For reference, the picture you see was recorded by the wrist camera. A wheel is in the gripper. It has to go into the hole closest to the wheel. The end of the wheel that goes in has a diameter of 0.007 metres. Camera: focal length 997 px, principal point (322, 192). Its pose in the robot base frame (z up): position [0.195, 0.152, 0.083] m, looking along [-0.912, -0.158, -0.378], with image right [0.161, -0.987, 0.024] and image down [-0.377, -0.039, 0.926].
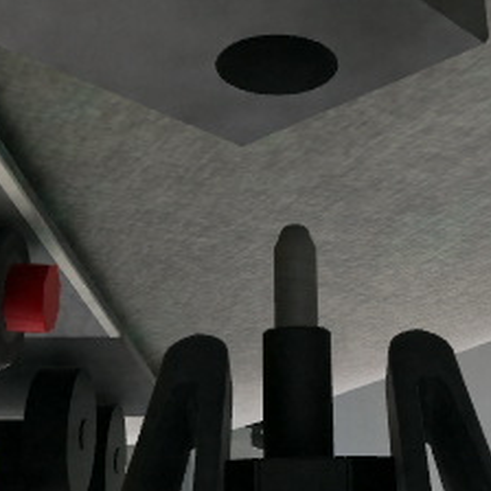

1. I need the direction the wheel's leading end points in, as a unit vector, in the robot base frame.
[0.10, 0.02, -1.00]
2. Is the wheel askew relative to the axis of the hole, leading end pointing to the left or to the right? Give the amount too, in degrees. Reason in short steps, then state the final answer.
Leading end at (294, 226)
20 mm back along its center line: (298, 420)
If it were straight, that would be at (297, 418)
The difference has a component of 0.8 px to the right
At about 10.13 px/mm, that's 0.8 / 10.13 = 0.1 mm
Its back end leans asin(0.1 / 20) = 0° that way
Final answer: 0 degrees
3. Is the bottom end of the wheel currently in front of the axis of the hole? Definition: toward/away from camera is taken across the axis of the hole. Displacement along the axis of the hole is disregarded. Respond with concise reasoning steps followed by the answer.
Leading end at (294, 226), hole at (277, 66)
Gap along the axis ≈ 15.3 mm
Pushed straight in, it lands at (292, 97)
Its miss has a component of 30.9 px away from the viewer
Scale that way ≈ 4.46 px/mm
Offset = 30.9 / 4.46 = 6.9 mm
Final answer: no
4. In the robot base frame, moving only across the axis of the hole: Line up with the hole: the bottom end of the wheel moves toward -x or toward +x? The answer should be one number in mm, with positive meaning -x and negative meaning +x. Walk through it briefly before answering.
Move to the right ≈ -1.7 mm, along [0.13, -0.99, 0.00]
Move away from the viewer ≈ -6.9 mm, along [-0.99, -0.13, 0.00]
x: -1.7 × 0.13 + -6.9 × -0.99 = 6.6 mm
Final answer: -6.6
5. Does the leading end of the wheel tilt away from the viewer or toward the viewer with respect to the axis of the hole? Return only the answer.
toward
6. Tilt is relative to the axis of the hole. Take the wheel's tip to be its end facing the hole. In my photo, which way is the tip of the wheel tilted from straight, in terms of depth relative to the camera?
Toward the camera
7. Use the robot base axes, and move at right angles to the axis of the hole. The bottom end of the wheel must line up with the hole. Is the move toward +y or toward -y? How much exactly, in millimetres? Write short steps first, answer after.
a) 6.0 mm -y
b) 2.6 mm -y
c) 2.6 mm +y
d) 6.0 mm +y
Move to the right ≈ -1.7 mm, along [0.13, -0.99, 0.00]
Move away from the viewer ≈ -6.9 mm, along [-0.99, -0.13, 0.00]
y: -1.7 × -0.99 + -6.9 × -0.13 = 2.6 mm
Final answer: c
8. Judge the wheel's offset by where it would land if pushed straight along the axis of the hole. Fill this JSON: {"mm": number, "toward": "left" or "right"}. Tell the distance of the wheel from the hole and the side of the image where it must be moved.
{"mm": 1.7, "toward": "left"}
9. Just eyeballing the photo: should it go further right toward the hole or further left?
It should go further left.
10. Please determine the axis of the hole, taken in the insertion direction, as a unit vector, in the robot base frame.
[0.00, 0.00, -1.00]
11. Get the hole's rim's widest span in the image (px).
123 px
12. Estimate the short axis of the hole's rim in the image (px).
61 px
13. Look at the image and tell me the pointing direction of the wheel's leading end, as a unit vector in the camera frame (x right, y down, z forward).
[-0.03, -0.96, 0.28]
